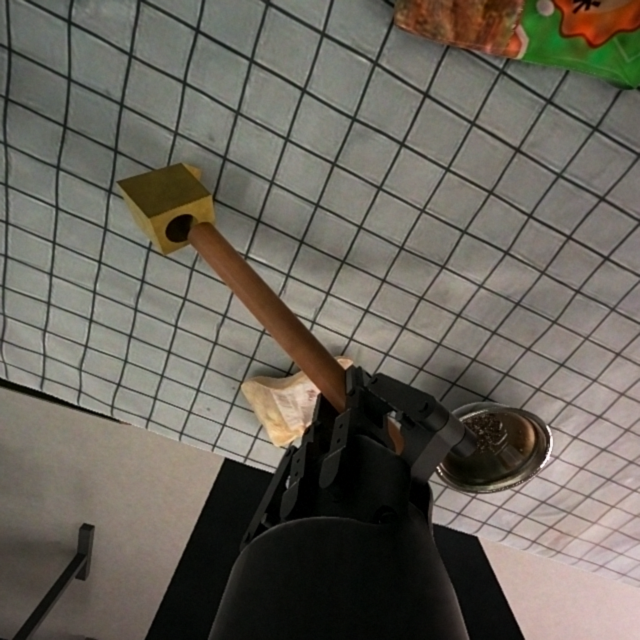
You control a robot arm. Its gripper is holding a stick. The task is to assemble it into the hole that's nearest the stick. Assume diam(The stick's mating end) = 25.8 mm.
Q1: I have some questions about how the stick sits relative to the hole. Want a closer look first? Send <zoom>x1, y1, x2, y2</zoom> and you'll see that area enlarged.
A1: <zoom>120, 180, 260, 320</zoom>
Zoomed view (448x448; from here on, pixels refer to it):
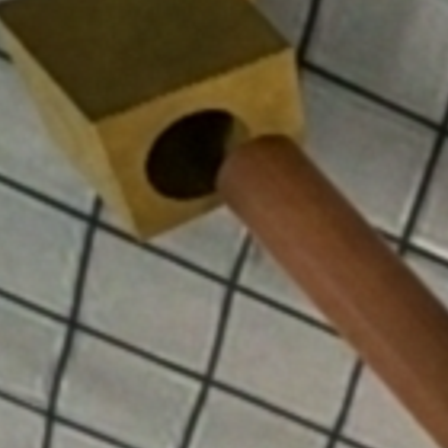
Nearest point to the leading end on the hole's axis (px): [200, 156]
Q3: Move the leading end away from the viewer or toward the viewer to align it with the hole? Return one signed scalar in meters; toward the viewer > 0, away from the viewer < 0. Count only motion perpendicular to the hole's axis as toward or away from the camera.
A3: 0.018
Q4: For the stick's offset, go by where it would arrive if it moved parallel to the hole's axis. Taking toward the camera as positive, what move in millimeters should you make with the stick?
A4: 18 mm
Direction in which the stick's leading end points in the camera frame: [-0.67, -0.72, 0.15]
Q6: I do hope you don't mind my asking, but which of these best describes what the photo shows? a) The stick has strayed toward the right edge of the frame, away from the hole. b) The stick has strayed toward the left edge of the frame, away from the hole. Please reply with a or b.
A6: a
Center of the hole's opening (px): [200, 156]
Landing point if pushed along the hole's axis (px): [259, 171]
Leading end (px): [259, 171]
